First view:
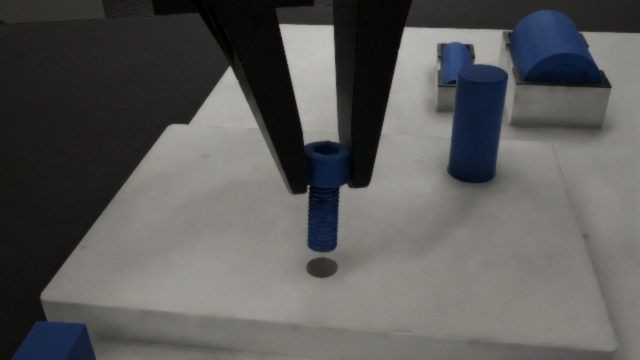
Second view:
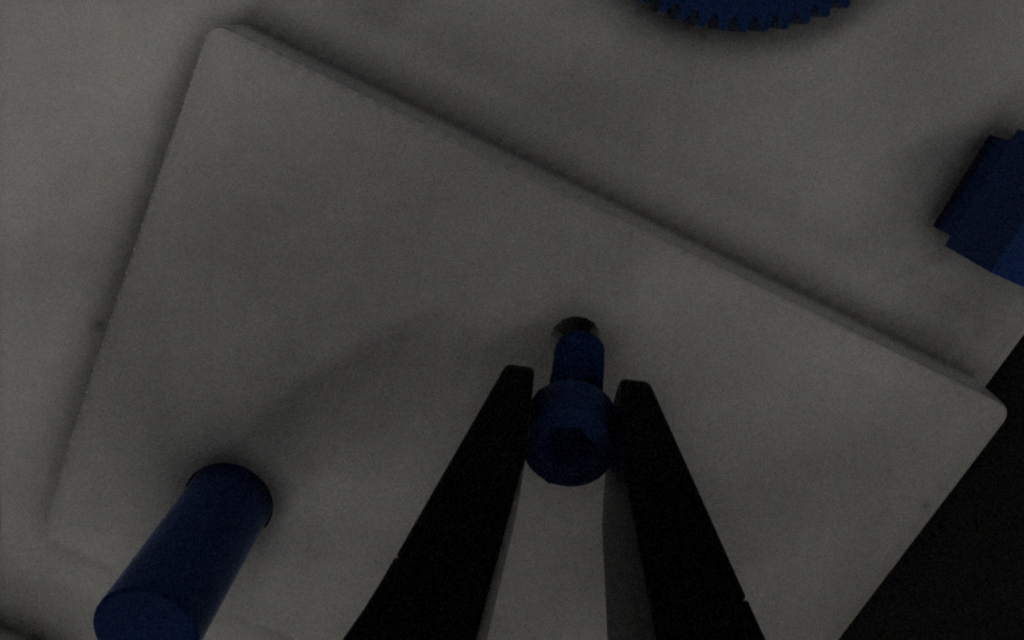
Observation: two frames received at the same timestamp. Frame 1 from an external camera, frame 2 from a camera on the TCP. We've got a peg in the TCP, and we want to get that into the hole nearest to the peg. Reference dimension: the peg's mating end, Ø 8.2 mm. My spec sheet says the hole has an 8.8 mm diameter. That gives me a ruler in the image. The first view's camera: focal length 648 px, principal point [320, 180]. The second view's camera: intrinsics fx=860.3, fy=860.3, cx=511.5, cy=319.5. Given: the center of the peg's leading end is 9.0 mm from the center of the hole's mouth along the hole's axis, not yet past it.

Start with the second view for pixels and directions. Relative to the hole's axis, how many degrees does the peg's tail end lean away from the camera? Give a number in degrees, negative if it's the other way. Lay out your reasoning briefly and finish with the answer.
Leading end at [579, 350]
20 mm back along its center line: [572, 414]
If it were straight, that would be at [585, 403]
The difference has a component of 10.1 px further from the camera
At about 6.35 px/mm, that's 10.1 / 6.35 = 1.6 mm
Its tail end leans asin(1.6 / 20) = 5° that way, so its leading end points nearer to the camera
Answer: +5
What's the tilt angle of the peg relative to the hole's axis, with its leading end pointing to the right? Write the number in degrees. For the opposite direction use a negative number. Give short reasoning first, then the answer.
Leading end at [579, 350]
20 mm back along its center line: [572, 414]
If it were straight, that would be at [585, 403]
The difference has a component of 13.5 px to the left
At about 7.02 px/mm, that's 13.5 / 7.02 = 1.9 mm
Its tail end leans asin(1.9 / 20) = 5° that way, so its leading end points to the right
Answer: +5
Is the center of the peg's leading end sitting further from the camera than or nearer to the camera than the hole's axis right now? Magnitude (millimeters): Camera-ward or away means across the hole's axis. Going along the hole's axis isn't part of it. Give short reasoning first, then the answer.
The second view: leading end at [579, 350], hole at [575, 341]
The first view: leading end at [322, 245], hole at [321, 267]
Let g be the gap along the axis, d the offset away from the second view's camera, and s the offset to the right in the second view
s ≈ 0.5 mm
In the second view it looks 1.6 mm out along the axis: 0.36 g + 0.93 d = 1.6
In the first view it looks 5.8 mm out along the axis: 0.77 g + 0.59 d - 0.25 s = 5.8
Solving: g = 9.1 mm, d = -1.8 mm
Answer: nearer, 1.8 mm
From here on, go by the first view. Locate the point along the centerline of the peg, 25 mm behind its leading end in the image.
[325, 162]
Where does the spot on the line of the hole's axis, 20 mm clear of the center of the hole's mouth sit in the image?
[320, 209]
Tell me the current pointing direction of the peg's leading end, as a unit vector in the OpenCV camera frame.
[-0.03, 0.90, 0.43]
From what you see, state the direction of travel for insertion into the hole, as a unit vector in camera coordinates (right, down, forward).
[0.02, 0.85, 0.53]
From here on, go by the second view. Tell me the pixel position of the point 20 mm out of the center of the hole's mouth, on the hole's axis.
[580, 388]
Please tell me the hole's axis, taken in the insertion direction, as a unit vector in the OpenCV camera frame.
[0.03, -0.34, 0.94]
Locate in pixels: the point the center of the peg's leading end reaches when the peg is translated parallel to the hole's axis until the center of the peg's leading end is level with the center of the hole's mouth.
[577, 331]
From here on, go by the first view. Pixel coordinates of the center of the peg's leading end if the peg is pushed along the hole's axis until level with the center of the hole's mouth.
[322, 271]
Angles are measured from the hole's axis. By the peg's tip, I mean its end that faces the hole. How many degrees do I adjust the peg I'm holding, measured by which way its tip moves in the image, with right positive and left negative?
3°
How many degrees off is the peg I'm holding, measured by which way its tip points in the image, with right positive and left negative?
-3°
